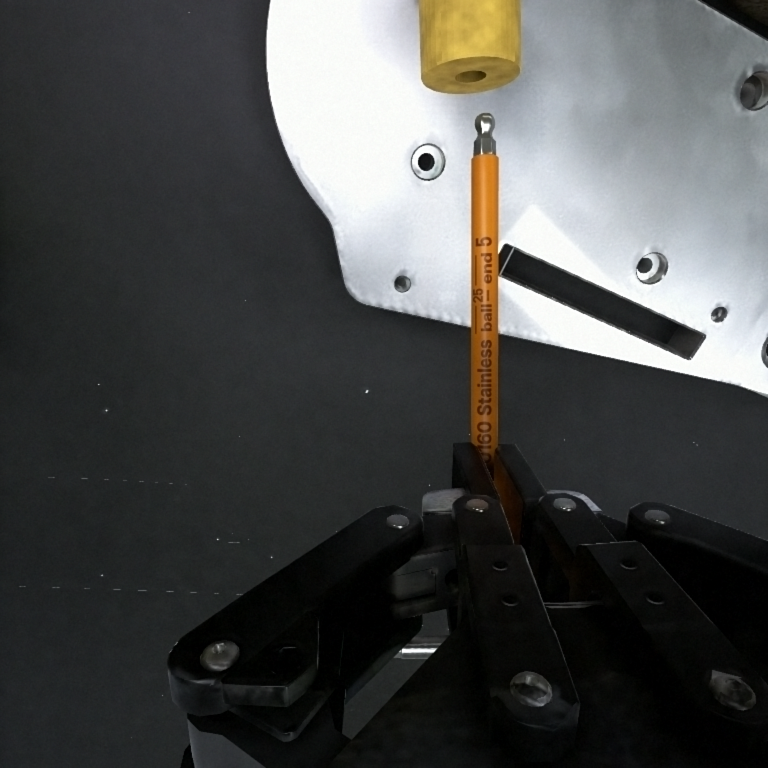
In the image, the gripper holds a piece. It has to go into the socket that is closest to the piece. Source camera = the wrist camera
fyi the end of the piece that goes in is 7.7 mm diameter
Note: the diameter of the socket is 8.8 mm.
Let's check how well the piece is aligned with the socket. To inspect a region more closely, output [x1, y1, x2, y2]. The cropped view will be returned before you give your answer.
[370, 40, 560, 230]
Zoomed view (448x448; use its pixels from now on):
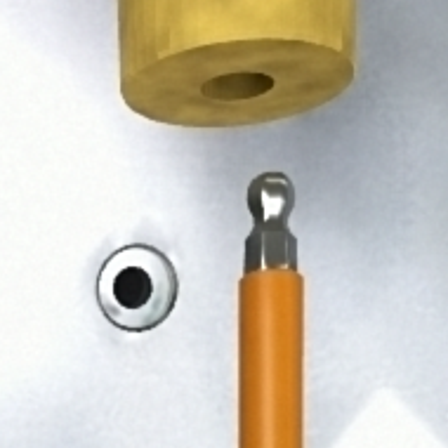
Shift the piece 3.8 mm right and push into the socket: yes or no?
No. That move goes the wrong way. Tilt the piece's tail end 3° away from the camera, pivoting on its leading end. Shift the piece 3.8 mm left. Then slide it straight in.
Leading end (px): (271, 176)
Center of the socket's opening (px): (237, 86)
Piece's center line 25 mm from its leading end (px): (271, 390)
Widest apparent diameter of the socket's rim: 75 px
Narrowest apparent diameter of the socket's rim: 27 px
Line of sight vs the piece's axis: 70°
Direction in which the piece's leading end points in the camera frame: [-0.01, -1.00, -0.08]
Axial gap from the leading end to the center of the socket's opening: 10.6 mm
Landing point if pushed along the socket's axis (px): (269, 83)
